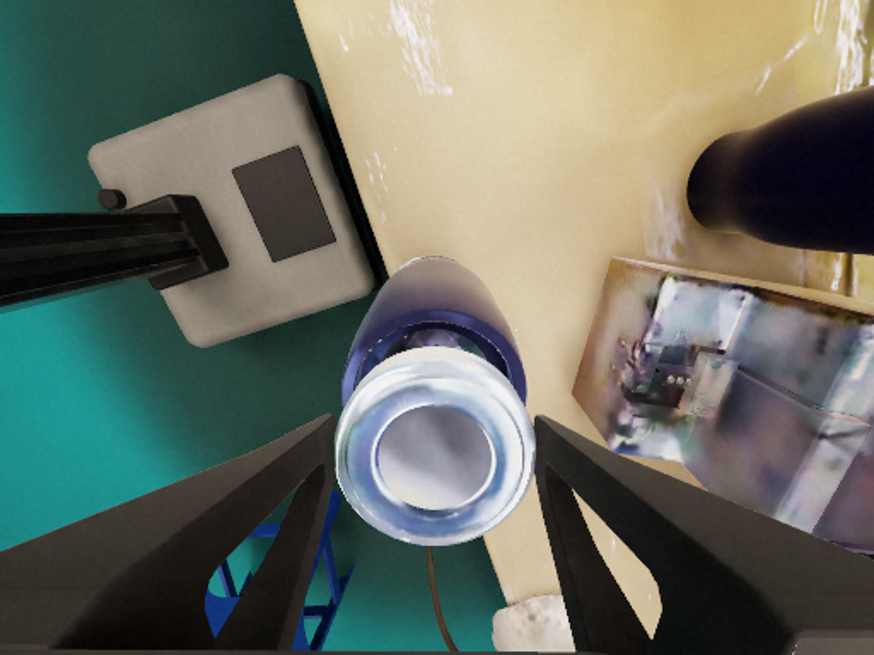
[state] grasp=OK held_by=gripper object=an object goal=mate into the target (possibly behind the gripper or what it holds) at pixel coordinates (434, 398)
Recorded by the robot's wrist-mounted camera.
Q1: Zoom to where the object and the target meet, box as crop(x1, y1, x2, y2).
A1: crop(280, 240, 580, 540)
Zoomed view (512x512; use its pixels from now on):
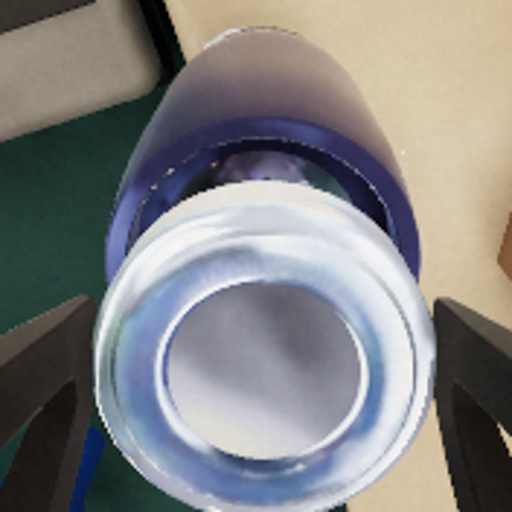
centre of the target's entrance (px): (263, 269)
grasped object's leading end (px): (264, 332)
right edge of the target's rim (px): (401, 269)
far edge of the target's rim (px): (263, 385)
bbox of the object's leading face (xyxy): [108, 181, 420, 470]
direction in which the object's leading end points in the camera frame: [0.00, -0.20, 0.98]
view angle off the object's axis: 27°
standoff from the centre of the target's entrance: 24.0 mm
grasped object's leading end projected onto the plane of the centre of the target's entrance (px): (264, 272)
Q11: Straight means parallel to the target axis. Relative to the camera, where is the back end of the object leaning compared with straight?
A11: Toward the camera
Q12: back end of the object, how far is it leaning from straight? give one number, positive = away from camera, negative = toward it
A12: -6°
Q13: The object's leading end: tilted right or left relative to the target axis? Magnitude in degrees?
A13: 0°
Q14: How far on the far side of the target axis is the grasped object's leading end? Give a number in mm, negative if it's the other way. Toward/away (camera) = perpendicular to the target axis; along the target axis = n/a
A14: +0.6
